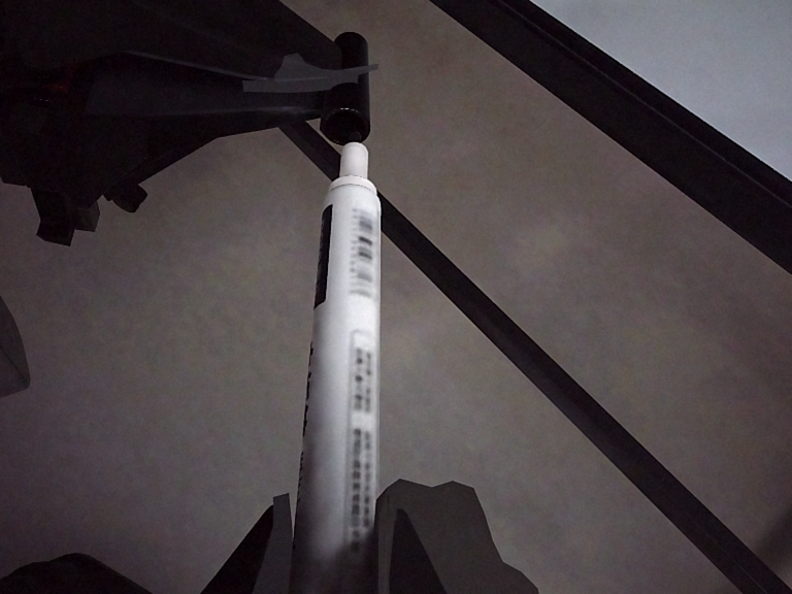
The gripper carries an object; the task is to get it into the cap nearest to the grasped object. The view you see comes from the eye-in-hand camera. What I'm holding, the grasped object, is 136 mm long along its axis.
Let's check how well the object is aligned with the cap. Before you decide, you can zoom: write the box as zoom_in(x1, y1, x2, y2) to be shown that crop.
zoom_in(280, 70, 410, 200)
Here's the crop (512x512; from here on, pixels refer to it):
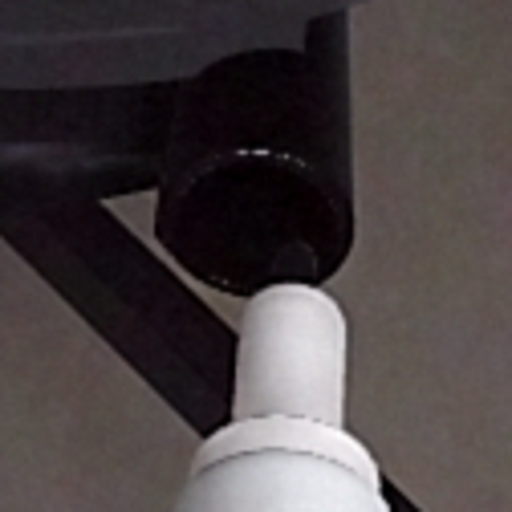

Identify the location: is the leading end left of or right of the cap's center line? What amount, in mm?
Right, 3 mm

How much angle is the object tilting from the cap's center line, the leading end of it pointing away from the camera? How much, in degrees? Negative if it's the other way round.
1

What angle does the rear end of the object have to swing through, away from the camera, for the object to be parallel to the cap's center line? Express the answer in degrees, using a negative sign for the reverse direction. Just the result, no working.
1

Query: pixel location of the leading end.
(295, 246)

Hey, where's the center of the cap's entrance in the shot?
(256, 228)

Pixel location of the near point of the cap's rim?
(259, 164)

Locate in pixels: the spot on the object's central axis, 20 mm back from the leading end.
(286, 451)

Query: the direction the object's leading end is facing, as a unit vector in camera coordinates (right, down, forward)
[-0.01, -0.85, 0.52]

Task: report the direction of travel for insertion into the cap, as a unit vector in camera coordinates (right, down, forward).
[0.00, -0.87, 0.50]

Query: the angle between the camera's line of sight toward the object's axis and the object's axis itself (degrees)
42°

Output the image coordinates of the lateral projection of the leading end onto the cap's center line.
(255, 244)

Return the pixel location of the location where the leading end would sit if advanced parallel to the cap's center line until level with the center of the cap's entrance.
(296, 231)
